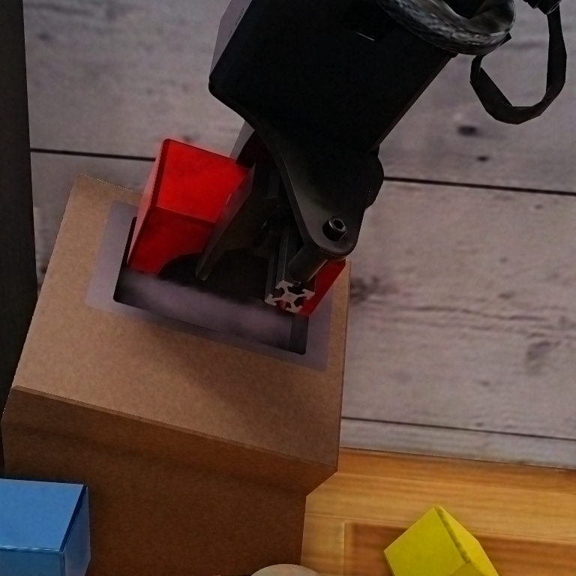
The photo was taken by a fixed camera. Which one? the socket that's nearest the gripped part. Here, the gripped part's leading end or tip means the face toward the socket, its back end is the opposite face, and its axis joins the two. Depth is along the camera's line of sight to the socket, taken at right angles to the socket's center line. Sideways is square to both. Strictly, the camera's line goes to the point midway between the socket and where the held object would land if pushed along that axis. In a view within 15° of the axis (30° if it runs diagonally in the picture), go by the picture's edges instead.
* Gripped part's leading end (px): [225, 256]
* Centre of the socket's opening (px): [218, 285]
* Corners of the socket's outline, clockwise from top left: [133, 215], [313, 272], [305, 356], [112, 300]
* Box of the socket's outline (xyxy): [112, 215, 313, 356]
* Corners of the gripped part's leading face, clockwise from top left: [141, 196], [314, 248], [310, 317], [125, 266]
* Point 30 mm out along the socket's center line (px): [249, 236]
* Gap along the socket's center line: 13 mm
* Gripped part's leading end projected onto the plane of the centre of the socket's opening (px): [212, 277]
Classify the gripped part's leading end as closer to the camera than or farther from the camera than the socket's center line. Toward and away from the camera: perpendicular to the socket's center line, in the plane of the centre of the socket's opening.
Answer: Farther
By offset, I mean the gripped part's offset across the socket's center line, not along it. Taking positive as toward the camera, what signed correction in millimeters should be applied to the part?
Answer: +1 mm
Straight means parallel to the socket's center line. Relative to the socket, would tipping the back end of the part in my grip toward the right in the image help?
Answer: Yes
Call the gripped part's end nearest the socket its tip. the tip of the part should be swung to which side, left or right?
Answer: left
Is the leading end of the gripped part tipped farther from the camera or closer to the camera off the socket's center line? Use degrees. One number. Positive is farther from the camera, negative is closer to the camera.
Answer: -3
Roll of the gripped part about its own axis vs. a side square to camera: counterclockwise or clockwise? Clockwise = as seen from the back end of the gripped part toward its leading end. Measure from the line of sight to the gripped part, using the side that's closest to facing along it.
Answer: Counterclockwise
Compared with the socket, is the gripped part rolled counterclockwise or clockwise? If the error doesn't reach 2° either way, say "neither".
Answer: neither
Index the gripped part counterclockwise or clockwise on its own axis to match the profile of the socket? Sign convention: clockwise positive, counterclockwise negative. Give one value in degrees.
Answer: 0
